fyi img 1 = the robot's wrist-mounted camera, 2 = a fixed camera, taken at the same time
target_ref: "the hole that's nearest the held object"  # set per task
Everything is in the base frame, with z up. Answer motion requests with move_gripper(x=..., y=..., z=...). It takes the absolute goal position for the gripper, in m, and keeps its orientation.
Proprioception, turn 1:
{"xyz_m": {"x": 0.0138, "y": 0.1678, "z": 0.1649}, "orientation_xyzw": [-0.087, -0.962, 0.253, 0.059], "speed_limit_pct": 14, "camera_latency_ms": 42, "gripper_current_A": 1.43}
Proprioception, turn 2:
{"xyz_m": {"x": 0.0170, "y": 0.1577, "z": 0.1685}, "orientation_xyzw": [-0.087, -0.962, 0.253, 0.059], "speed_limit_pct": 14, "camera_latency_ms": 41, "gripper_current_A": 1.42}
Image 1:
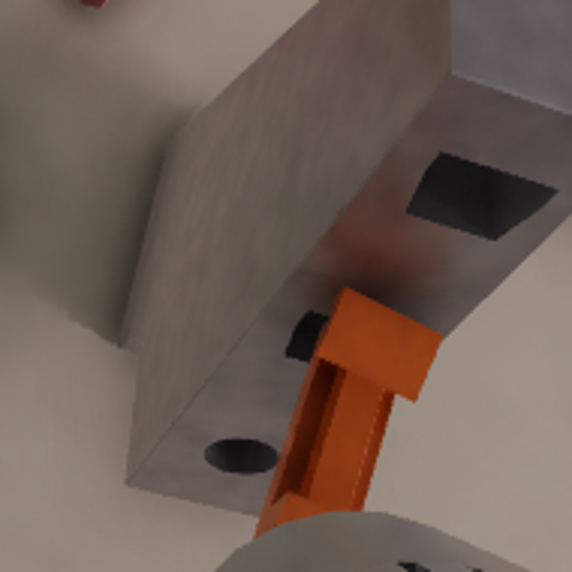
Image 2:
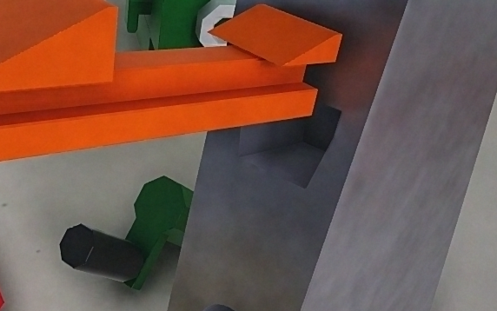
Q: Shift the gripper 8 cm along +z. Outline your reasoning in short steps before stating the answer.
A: Now at {"x": 0.0170, "y": 0.1577, "z": 0.1685}
Move by {"x": 0.0000, "y": 0.0000, "z": 0.0800}
x: 0.0170 + 0.0000 = 0.0170
y: 0.1577 + 0.0000 = 0.1577
z: 0.1685 + 0.0800 = 0.2485
=> move_gripper(x=0.0170, y=0.1577, z=0.2485)
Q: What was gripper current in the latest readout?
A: 1.42 A
